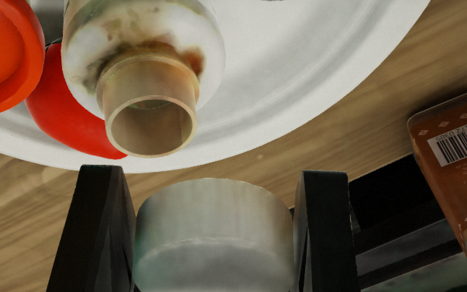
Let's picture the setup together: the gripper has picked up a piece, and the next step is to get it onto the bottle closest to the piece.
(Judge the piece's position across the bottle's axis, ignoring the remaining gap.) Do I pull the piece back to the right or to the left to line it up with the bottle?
left
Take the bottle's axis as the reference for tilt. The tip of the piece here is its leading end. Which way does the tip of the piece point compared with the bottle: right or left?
Right
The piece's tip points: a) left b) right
b
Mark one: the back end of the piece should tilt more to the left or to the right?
right
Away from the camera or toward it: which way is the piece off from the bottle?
toward
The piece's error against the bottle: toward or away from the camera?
Toward
